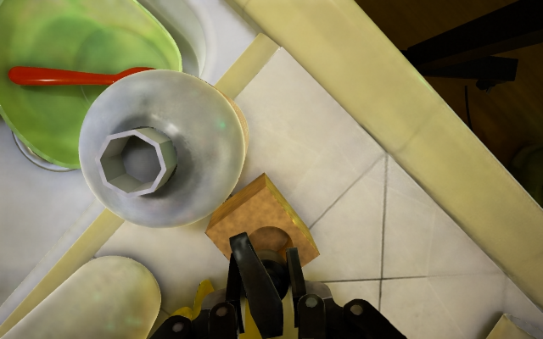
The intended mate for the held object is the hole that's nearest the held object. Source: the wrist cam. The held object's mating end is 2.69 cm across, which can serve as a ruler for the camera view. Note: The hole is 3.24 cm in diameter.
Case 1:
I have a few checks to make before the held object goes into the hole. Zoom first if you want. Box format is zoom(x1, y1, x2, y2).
zoom(140, 149, 330, 339)
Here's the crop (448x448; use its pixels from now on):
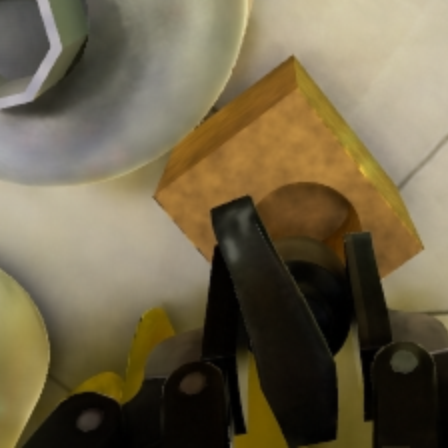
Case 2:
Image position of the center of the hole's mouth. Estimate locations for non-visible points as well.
[303, 237]
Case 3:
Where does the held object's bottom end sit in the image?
[296, 287]
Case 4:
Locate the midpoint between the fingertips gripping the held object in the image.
[294, 270]
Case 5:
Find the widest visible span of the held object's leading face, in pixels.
106 px
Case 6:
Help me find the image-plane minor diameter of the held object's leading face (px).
103 px
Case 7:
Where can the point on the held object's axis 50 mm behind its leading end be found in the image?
[298, 375]
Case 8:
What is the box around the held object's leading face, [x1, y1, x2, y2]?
[243, 234, 348, 339]
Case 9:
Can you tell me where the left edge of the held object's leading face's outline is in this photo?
[243, 291]
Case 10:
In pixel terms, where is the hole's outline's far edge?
[307, 292]
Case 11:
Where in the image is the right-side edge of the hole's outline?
[362, 232]
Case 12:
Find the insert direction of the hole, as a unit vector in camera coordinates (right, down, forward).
[-0.05, -0.18, 0.98]
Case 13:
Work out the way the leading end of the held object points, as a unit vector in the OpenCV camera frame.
[-0.03, -0.01, 1.00]
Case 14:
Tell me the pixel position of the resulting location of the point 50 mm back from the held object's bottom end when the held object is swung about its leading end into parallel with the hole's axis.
[303, 416]
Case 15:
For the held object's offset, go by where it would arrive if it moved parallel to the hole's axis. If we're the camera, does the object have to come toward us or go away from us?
toward us
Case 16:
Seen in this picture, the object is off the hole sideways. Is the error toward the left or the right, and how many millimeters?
Toward the left, 3.0 mm
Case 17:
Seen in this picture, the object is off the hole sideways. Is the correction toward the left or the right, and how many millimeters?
Toward the right, 3.0 mm
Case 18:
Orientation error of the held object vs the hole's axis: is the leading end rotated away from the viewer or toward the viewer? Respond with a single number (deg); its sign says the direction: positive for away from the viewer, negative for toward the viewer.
+9
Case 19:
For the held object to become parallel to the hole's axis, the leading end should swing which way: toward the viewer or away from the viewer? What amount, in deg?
toward, 9 degrees
